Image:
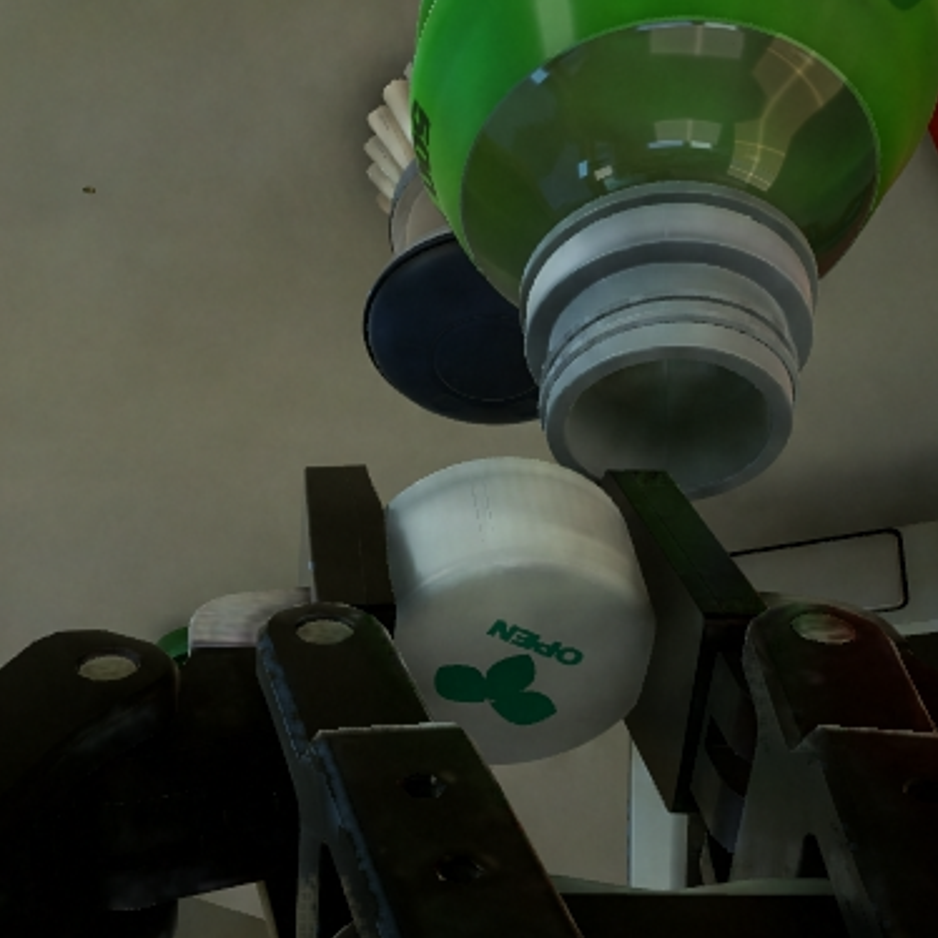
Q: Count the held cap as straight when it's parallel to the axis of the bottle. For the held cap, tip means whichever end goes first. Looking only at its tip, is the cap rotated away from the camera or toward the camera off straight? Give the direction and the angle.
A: Away from the camera, 13°
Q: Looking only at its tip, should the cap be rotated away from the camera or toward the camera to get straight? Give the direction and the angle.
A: Toward the camera, 13°
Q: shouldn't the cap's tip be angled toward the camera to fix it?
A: yes
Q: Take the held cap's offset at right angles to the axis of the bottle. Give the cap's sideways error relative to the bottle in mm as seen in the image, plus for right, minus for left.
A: -18.0 mm
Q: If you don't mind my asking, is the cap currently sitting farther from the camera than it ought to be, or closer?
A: farther
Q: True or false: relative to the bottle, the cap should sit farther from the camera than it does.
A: False
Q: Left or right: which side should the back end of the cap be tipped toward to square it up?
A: Left
